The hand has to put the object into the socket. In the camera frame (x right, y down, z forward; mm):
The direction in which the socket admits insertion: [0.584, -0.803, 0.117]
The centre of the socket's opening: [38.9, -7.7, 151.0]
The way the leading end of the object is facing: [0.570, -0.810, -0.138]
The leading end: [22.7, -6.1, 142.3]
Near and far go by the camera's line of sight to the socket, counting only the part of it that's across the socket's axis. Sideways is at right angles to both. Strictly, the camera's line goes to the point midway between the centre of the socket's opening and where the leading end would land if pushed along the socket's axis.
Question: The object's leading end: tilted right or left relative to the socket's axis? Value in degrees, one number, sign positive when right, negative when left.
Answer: +1
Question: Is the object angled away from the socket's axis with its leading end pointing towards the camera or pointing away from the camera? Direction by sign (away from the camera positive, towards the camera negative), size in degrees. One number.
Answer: -15
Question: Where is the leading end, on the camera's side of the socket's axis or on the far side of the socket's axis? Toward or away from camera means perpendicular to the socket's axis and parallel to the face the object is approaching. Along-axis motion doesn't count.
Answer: camera's side
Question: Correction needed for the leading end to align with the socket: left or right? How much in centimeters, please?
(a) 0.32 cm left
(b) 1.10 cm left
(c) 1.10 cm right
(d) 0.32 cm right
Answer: c
